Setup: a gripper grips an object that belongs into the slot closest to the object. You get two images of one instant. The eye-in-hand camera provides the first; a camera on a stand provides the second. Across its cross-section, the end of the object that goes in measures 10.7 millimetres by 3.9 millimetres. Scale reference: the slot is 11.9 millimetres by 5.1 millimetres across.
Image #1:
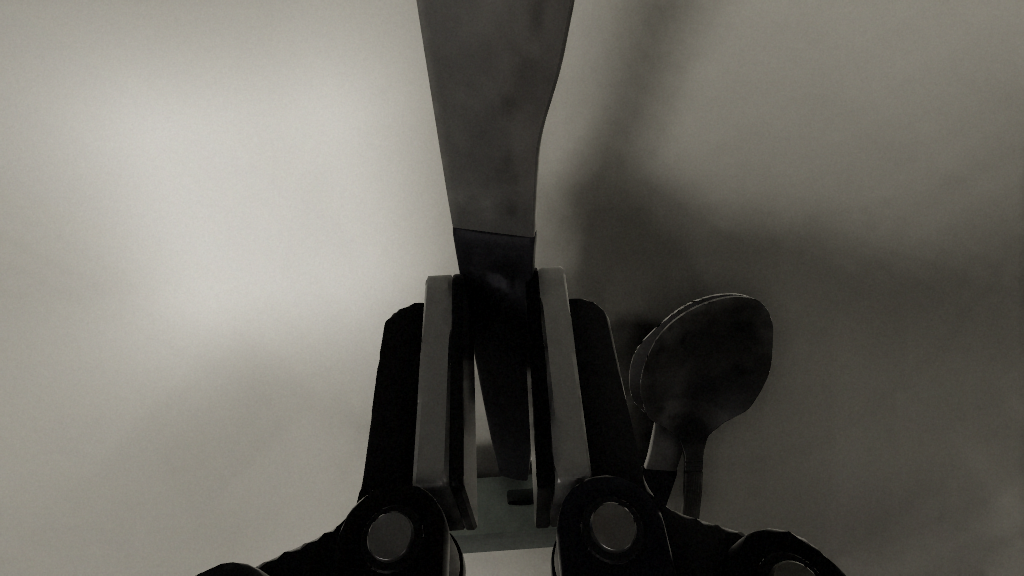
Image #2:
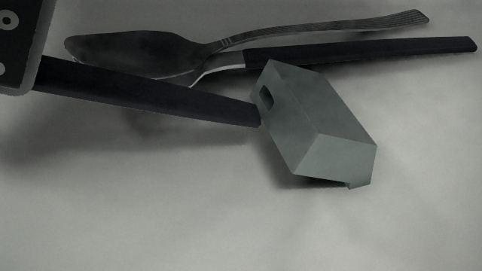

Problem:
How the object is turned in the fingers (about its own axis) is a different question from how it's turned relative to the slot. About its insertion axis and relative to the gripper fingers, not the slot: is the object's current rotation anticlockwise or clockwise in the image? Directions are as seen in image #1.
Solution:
clockwise
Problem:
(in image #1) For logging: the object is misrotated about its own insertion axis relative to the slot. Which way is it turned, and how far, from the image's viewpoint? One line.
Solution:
clockwise 16 degrees
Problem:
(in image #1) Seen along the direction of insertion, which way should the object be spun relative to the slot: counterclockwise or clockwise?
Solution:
It should be spun counterclockwise.
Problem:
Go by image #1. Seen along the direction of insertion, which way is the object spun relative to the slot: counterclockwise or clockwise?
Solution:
It's spun clockwise.
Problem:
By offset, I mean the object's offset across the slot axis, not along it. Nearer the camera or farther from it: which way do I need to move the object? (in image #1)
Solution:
Nearer the camera.
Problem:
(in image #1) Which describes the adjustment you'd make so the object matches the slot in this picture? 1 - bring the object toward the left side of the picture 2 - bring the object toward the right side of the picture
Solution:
2
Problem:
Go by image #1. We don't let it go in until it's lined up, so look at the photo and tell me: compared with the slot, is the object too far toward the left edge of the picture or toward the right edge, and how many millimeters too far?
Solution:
Toward the left edge, 3 mm
